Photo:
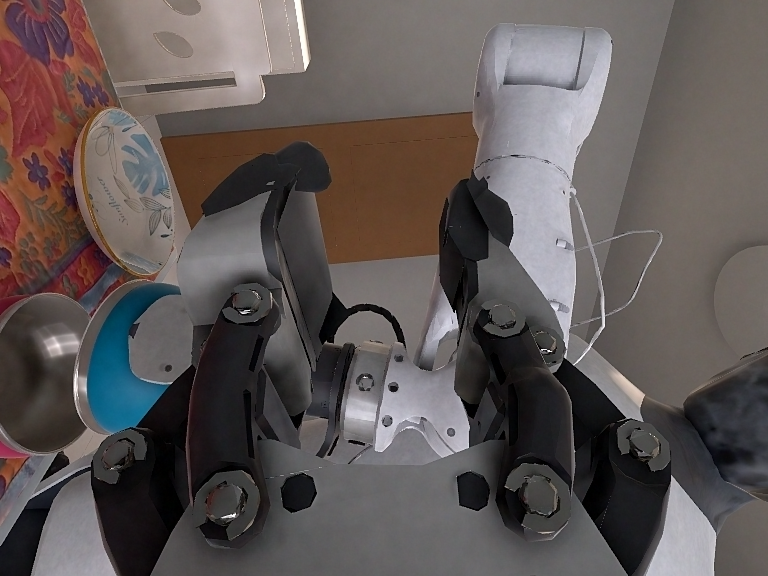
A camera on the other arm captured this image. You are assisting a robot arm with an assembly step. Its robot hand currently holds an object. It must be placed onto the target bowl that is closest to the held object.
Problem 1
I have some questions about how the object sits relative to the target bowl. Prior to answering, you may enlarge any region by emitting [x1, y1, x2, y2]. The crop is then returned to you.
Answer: [0, 230, 300, 530]
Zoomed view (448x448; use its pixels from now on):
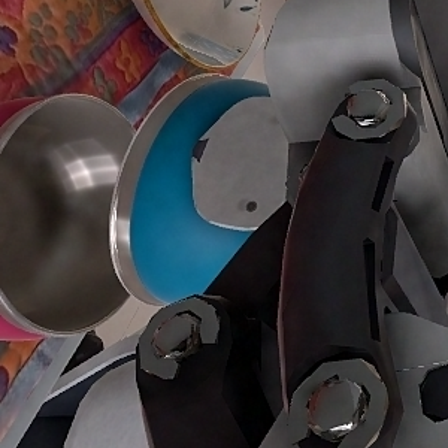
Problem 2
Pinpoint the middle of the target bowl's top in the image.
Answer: (85, 210)
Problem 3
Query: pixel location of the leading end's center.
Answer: (195, 186)
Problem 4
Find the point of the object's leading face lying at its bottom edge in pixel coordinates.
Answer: (172, 302)
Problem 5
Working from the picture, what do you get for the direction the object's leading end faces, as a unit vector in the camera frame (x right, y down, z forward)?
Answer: [-0.99, -0.14, 0.05]
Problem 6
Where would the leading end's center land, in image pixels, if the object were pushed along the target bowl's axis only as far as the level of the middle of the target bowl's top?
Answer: (99, 195)
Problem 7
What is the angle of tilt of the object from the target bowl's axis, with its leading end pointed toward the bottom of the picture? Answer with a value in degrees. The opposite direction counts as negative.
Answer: -14
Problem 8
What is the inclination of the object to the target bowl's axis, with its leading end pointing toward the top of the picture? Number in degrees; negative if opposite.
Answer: 14
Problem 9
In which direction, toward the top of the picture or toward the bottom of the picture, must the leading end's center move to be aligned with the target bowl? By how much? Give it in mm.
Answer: 7.5 mm down
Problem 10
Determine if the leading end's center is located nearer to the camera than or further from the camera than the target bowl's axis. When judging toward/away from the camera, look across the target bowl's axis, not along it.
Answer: Further
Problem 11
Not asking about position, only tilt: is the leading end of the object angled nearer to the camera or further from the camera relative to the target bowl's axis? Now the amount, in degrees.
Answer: 3° further
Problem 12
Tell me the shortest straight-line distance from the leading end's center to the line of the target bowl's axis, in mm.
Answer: 13.0
